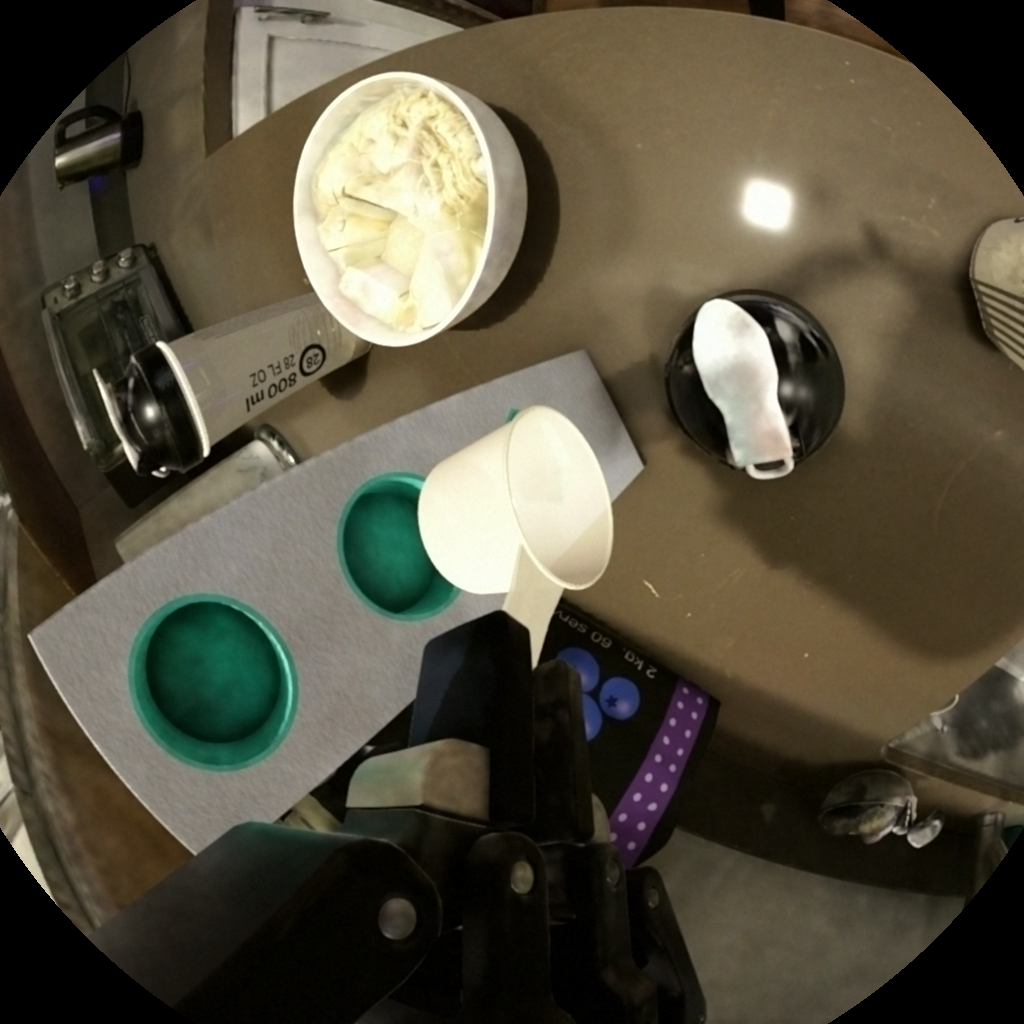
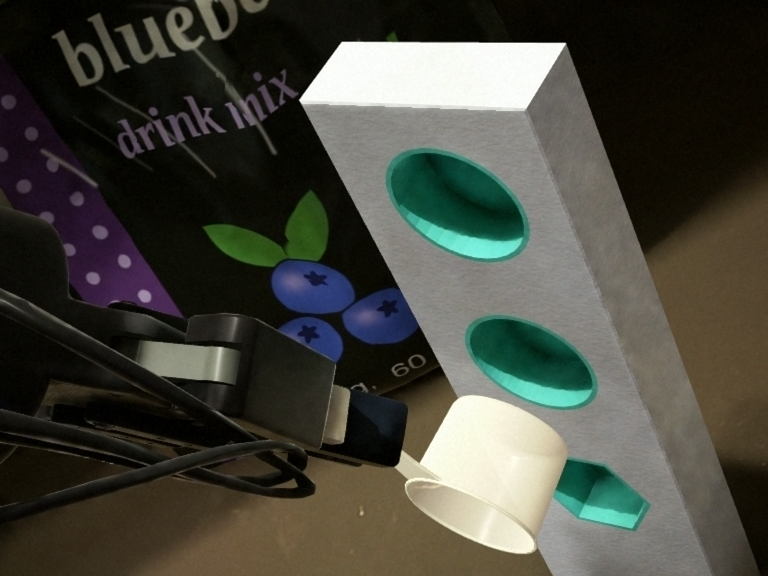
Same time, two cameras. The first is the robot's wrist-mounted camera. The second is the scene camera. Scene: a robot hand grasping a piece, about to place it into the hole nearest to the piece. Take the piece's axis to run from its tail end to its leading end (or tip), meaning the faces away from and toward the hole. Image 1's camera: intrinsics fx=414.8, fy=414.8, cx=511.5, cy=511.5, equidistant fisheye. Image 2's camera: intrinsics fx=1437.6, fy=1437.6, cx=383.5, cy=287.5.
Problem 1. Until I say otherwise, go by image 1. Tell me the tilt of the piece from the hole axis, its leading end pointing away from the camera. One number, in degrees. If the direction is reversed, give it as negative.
-9
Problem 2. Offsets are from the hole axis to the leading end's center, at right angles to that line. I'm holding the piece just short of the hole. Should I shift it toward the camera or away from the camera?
I should shift it toward the camera.
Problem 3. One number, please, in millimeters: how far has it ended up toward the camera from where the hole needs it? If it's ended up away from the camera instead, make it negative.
-13 mm
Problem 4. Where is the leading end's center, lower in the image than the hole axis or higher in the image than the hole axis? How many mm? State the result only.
0 mm
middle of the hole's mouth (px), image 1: (409, 545)
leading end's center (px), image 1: (471, 524)
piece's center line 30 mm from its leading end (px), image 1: (548, 500)
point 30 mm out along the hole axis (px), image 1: (458, 529)
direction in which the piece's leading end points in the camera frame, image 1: [-0.75, 0.23, 0.62]
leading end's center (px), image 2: (511, 426)
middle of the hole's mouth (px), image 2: (530, 363)
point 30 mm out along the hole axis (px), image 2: (494, 429)
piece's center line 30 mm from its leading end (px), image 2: (477, 500)
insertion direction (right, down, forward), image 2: [0.46, -0.73, 0.51]
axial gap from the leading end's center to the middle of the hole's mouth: 19 mm
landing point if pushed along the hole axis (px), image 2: (533, 385)
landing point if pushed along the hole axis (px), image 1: (441, 534)
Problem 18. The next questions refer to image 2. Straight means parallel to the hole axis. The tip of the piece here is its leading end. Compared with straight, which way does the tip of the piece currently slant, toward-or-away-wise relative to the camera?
Toward the camera
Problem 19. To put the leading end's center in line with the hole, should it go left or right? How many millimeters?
left, 5 mm
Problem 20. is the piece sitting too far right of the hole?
yes
